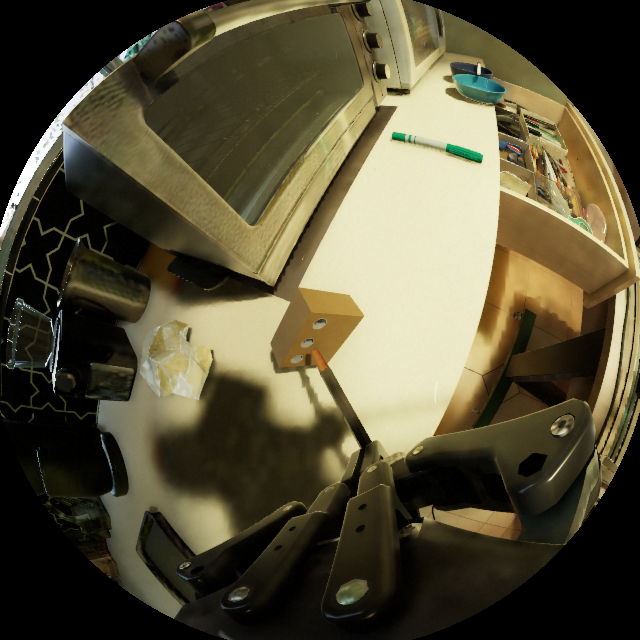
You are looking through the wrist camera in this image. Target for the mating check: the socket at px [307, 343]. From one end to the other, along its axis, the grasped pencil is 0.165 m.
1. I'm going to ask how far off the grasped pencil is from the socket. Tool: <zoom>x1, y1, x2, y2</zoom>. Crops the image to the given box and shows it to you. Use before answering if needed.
<zoom>280, 290, 380, 390</zoom>
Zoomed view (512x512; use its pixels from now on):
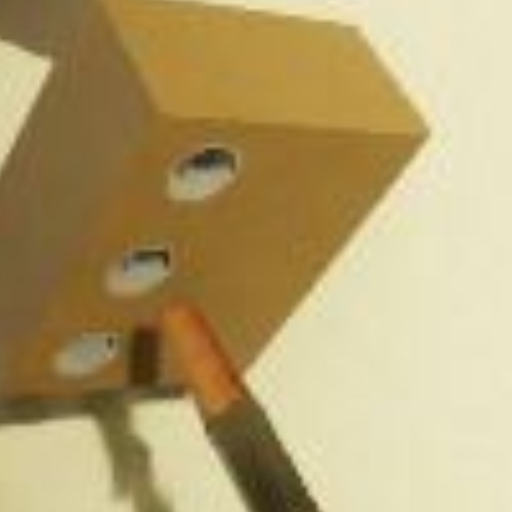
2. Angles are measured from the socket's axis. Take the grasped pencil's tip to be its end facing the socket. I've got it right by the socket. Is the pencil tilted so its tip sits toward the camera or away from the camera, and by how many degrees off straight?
Tip toward the camera, 4.6°
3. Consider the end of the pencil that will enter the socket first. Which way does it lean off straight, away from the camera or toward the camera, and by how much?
Toward the camera, 4.6°
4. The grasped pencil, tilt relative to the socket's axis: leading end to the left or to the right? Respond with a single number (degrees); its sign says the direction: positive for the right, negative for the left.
-1.8
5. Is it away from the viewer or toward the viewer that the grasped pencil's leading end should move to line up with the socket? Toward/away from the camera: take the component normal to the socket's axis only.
Away
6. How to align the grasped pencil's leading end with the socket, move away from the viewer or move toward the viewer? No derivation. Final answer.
Away
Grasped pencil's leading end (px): [167, 295]
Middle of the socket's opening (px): [140, 271]
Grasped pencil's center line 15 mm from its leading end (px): [219, 392]
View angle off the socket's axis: 57.9°
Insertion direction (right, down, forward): [-0.39, -0.71, 0.59]
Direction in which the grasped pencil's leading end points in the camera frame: [-0.44, -0.74, 0.52]
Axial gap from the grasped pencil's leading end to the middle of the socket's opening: 9 mm
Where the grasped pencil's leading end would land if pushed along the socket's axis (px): [141, 241]
